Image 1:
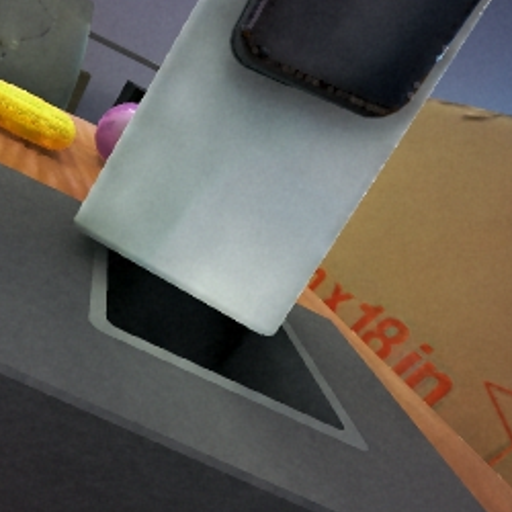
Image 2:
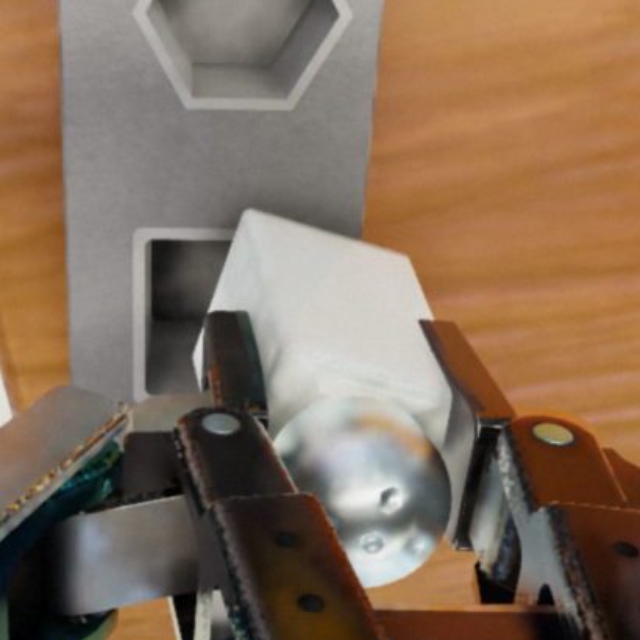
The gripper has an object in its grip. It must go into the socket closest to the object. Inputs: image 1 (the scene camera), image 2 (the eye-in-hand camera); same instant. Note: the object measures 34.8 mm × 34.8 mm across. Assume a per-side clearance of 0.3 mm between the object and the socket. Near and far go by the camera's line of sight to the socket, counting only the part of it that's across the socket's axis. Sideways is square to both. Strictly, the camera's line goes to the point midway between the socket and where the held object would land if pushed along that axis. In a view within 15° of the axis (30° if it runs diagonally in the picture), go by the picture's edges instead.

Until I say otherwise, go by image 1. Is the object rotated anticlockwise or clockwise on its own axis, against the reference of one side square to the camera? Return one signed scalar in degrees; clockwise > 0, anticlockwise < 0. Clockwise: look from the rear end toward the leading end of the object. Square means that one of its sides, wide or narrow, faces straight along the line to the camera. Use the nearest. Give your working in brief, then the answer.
Across its leading end, its midline runs from (97,208) to (265,302)
Square to the camera, that would run from (98,208) to (265,303)
So it's rolled about 2° anticlockwise
Final answer: -2

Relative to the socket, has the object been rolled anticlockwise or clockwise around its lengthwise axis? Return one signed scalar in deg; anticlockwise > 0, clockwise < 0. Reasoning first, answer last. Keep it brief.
Across its leading end, its midline runs from (97,208) to (265,302)
Matched to the socket, that would run from (93,215) to (260,291)
So it's rolled about 16° clockwise
Final answer: -16

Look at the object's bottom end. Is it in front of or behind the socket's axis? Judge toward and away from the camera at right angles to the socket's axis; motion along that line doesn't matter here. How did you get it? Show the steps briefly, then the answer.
Image 1: leading end at (178,253), socket at (204,309)
Image 2: leading end at (298,307), socket at (230,321)
Let g be the gap along the axis, d the offset away from image 1's camera, and s the offset to the right in image 1
s ≈ -8.9 mm
In image 1 it looks 5.9 mm out along the axis: 0.94 g + 0.35 d + 0.02 s = 5.9
In image 2 it looks 13.9 mm across the axis (right is positive): 0.88 d - 0.47 s = 13.9
Solving: g = 2.4 mm, d = 11.0 mm
Final answer: Behind

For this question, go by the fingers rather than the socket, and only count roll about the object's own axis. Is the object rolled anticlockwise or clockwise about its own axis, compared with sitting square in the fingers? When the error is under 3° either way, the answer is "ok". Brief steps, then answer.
Across its leading end, its midline runs from (97,208) to (265,302)
Square in the fingers, that would run from (93,214) to (261,292)
So it's rolled about 15° clockwise
Final answer: Clockwise

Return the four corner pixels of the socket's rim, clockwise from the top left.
(108,226), (267,301), (349,434), (105,323)

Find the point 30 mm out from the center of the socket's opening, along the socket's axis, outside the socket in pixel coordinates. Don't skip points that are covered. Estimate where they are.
(323,141)

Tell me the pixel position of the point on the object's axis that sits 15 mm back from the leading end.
(221,182)

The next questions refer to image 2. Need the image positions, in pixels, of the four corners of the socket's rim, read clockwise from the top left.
(144,239), (322,242), (310,398), (144,395)

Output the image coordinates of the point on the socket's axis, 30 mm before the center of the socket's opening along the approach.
(236,390)

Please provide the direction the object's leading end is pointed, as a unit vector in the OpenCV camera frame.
[-0.01, -0.39, 0.92]

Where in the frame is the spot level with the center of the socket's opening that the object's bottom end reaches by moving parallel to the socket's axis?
(296,303)

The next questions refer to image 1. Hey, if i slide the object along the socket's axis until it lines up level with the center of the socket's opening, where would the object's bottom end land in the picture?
(171,263)

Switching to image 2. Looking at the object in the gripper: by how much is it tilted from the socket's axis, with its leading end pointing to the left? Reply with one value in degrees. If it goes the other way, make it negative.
1
